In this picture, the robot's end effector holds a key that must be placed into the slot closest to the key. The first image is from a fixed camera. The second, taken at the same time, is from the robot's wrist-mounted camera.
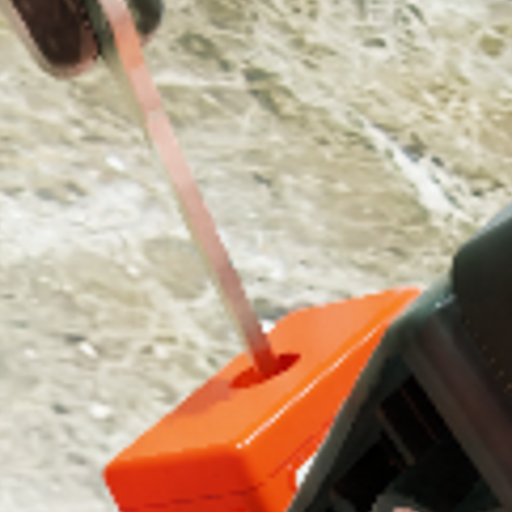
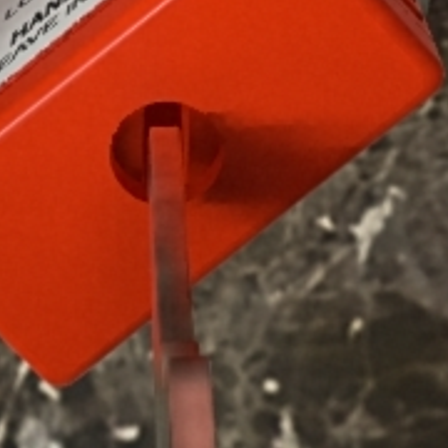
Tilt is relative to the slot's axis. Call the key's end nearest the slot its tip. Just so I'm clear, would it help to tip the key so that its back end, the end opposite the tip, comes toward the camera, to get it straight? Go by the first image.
Yes
